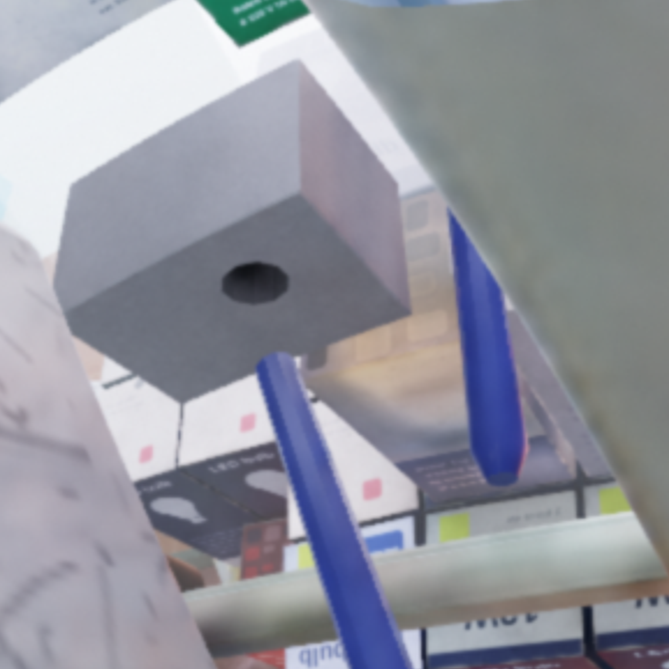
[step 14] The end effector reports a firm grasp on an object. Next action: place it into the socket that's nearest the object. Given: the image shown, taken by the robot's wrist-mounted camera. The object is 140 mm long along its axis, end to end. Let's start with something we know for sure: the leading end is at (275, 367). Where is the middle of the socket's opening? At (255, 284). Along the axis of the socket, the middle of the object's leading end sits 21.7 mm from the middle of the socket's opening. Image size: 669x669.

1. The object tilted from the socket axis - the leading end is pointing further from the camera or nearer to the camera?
Further

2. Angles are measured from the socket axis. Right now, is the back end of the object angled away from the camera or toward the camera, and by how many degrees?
Toward the camera, 13 degrees

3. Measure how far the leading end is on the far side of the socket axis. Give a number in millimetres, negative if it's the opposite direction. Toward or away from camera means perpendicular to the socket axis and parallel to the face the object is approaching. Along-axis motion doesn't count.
-0.8

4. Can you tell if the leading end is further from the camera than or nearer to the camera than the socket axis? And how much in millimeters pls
0.8 mm nearer

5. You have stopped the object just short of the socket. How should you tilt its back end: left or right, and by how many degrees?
Left, 12°
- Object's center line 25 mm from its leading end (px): (308, 462)
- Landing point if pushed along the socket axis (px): (274, 280)
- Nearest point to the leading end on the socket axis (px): (255, 370)
